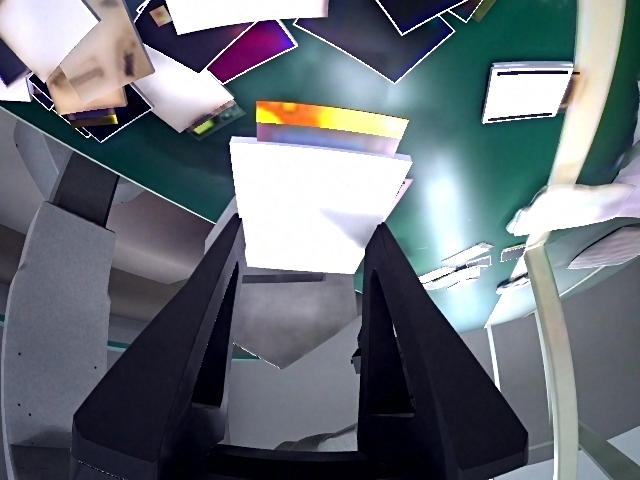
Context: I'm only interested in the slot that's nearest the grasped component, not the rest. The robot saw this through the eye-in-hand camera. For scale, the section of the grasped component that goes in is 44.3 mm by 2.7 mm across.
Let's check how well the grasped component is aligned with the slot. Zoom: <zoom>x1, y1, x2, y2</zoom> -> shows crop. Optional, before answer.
<zoom>180, 30, 440, 290</zoom>
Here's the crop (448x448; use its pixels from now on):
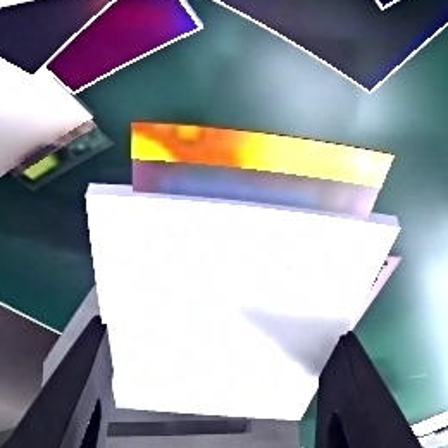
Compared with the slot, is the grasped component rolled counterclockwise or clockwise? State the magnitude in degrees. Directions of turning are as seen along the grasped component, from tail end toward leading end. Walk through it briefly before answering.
Across its leading end, its midline runs from (119, 403) to (297, 415)
Matched to the slot, that would run from (118, 411) to (296, 407)
So it's rolled about 6° clockwise
=> 6° clockwise
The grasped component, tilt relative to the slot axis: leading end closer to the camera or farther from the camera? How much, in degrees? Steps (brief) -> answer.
If it were straight, the grasped component would be seen about 20° from end-on
It's seen about 27° from end-on
Its tail end leans 27 - 20 = 7° farther from the camera, so its leading end points closer to the camera
=> 7° closer
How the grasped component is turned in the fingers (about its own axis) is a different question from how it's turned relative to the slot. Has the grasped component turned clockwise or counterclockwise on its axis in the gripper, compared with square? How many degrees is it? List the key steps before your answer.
Across its leading end, its midline runs from (119, 403) to (297, 415)
Square in the fingers, that would run from (119, 401) to (297, 417)
So it's rolled about 1° counterclockwise
=> 1° counterclockwise
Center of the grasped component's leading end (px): (209, 410)
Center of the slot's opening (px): (169, 428)
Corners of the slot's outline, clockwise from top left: (87, 422), (250, 418), (252, 433), (86, 437)
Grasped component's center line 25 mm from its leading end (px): (220, 353)
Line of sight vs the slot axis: 18°
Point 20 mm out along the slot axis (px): (169, 403)
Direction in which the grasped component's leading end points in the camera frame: [-0.14, 0.52, 0.84]
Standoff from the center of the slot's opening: 20.5 mm
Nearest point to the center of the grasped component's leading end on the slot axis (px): (169, 402)
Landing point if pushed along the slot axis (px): (203, 434)
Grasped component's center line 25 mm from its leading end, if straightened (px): (219, 366)
